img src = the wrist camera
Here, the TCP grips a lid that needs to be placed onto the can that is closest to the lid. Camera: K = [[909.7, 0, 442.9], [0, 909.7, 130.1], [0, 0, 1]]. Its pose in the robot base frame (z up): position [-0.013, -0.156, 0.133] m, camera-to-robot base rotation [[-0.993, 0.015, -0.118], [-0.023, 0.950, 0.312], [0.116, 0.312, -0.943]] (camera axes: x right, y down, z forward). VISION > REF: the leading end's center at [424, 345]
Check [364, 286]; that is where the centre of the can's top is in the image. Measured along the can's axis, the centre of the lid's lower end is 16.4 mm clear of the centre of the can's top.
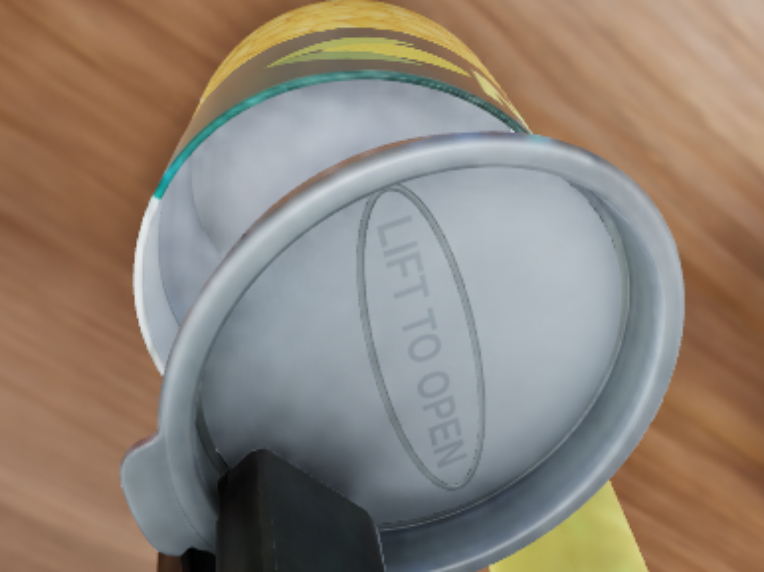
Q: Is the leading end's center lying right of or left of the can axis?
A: right

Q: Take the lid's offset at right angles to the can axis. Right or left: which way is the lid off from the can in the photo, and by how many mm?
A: Right, 7.1 mm

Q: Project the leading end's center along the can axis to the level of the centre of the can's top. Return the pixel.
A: [413, 285]

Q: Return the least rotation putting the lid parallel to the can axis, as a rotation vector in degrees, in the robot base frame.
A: [5, 12, 0]

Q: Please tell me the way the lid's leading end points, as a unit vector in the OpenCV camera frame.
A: [-0.32, -0.38, 0.87]

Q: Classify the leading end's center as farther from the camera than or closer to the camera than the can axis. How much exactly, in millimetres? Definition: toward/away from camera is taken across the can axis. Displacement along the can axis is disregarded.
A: farther, 0.9 mm

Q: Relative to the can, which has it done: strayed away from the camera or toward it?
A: away

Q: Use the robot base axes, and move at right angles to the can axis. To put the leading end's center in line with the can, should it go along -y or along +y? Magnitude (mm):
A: -y, 0.1 mm

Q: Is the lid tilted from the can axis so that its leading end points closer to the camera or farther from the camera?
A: closer

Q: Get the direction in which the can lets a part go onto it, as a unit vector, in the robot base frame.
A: [0.00, 0.00, -1.00]

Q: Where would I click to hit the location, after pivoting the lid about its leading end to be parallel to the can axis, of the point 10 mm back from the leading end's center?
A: [432, 390]

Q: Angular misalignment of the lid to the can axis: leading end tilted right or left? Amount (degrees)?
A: left, 12 deg

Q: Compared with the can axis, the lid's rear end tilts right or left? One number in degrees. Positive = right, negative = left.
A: 12
